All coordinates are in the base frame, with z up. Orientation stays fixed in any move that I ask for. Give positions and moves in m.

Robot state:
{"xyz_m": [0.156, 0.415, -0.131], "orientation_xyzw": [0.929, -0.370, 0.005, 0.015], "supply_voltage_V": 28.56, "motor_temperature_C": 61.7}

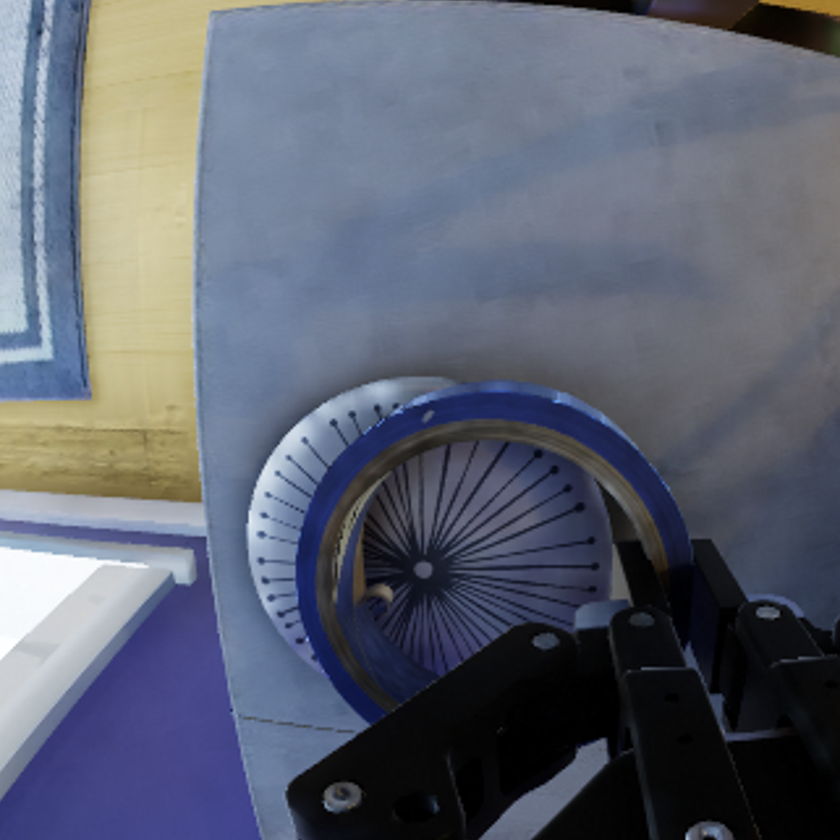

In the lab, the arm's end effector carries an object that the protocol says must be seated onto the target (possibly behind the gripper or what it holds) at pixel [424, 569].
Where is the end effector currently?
[0.156, 0.415, -0.131]
